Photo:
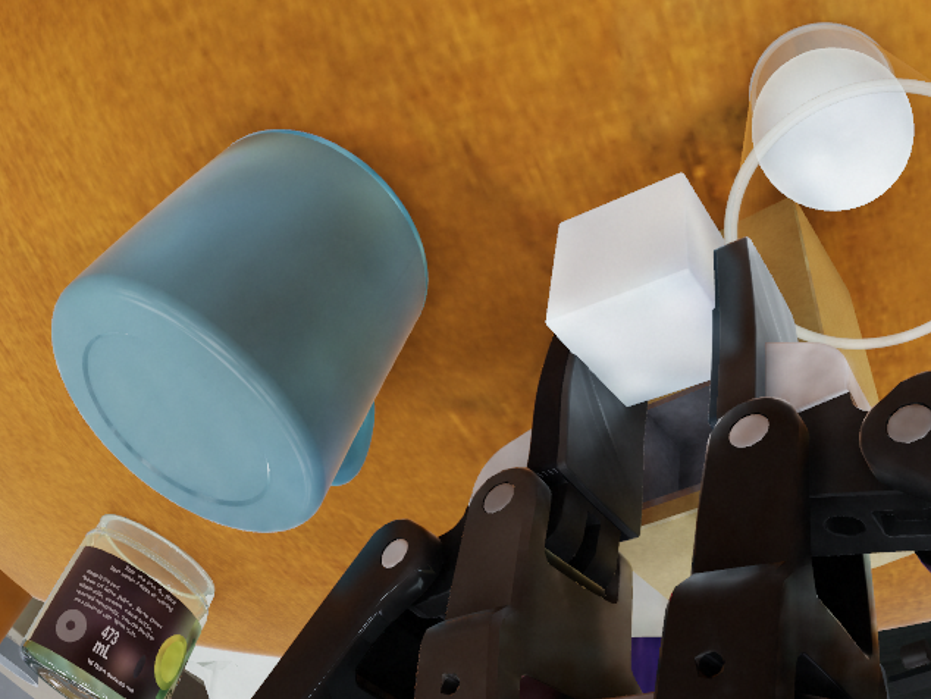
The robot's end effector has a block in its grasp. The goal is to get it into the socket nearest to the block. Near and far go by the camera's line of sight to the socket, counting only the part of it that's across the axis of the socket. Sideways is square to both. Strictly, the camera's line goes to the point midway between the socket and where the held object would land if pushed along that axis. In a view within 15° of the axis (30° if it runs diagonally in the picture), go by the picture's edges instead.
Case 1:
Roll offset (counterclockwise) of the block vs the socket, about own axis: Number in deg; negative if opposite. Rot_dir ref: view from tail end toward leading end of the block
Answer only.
-1
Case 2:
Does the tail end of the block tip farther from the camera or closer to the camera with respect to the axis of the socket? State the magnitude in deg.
Closer, 10°
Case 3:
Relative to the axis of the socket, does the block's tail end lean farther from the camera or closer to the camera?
Closer
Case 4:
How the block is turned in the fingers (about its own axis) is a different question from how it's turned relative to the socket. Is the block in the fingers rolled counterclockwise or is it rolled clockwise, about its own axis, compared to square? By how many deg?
Counterclockwise, 1°
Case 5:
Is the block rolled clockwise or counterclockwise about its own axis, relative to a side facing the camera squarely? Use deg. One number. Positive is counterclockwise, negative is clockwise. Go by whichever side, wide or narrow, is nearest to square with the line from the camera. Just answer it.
-24
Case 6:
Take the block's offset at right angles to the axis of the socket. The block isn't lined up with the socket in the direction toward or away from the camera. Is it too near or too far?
Too near
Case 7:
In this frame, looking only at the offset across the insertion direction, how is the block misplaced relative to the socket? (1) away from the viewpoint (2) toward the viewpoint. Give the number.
2
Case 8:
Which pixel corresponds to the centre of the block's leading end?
(684, 335)
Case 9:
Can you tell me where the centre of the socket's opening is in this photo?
(697, 434)
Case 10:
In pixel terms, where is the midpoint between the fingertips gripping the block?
(679, 317)
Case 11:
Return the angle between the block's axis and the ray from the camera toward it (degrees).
47°
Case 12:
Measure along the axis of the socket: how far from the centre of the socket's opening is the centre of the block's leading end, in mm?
23.8 mm
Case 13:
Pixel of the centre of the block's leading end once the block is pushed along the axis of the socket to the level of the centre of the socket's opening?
(746, 416)
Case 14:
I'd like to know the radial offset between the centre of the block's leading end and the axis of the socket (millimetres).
11.1 mm
